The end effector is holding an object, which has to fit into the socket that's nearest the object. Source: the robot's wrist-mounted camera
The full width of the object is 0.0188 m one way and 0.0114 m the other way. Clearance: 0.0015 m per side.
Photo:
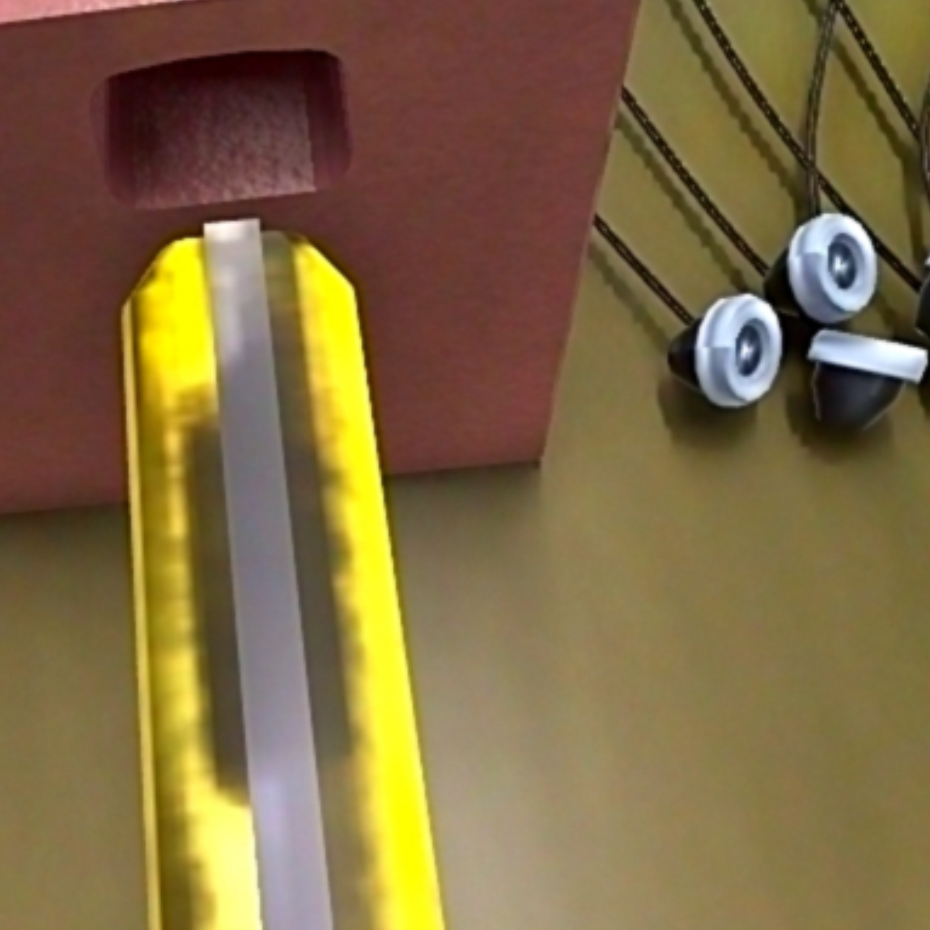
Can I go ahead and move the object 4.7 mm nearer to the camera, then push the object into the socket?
No. Turn the object 3 deg anticlockwise, as seen from its tail end. Then make that move, and guide it straight in.
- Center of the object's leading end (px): (234, 276)
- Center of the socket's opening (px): (223, 132)
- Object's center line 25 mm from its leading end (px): (258, 528)
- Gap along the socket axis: 11.3 mm
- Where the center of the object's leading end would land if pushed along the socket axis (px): (228, 178)
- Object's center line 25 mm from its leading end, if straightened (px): (251, 526)
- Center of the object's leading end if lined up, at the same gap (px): (230, 232)
